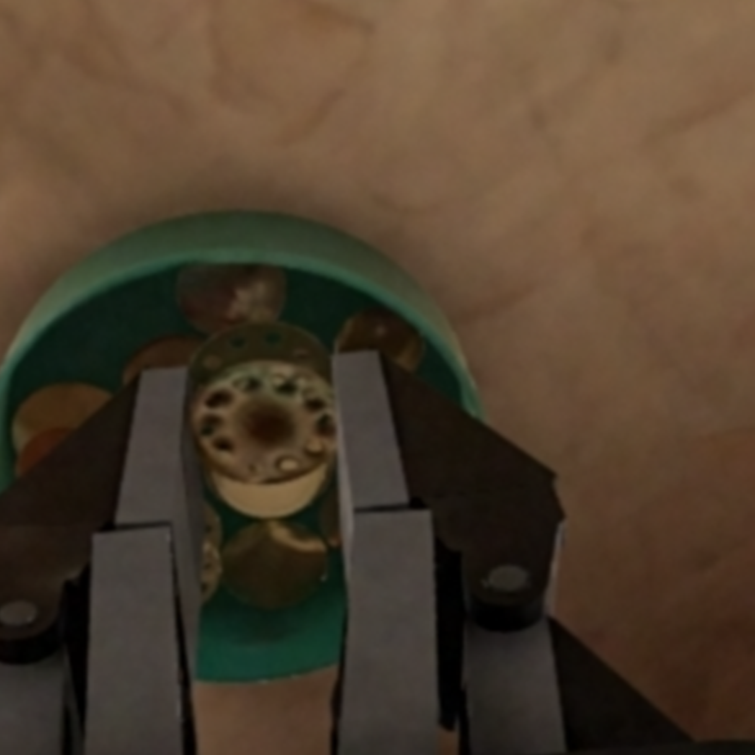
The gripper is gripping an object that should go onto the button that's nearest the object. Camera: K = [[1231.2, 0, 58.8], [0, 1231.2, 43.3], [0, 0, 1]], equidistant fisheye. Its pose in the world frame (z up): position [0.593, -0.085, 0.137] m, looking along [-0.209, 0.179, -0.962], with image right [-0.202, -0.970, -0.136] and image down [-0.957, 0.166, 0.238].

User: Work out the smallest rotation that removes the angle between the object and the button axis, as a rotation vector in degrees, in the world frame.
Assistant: [0, 5, 0]
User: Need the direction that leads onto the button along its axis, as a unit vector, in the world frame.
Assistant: [0.00, 0.00, -1.00]
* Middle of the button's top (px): (231, 293)
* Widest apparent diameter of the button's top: 110 px
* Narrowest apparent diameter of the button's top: 99 px
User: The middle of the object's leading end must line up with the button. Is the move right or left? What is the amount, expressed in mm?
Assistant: 4.4 mm left
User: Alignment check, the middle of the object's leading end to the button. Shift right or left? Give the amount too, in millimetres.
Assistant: 4.4 mm left
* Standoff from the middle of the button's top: 29.9 mm
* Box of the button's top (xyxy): [176, 242, 286, 341]
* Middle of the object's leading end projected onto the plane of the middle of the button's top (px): (258, 289)
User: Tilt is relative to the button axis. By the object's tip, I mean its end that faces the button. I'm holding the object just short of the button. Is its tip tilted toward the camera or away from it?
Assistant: Toward the camera.
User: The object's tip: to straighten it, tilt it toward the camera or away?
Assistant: Away, by 5°.
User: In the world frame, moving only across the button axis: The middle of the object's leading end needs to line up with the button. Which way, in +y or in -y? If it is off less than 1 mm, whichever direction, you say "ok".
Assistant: +y
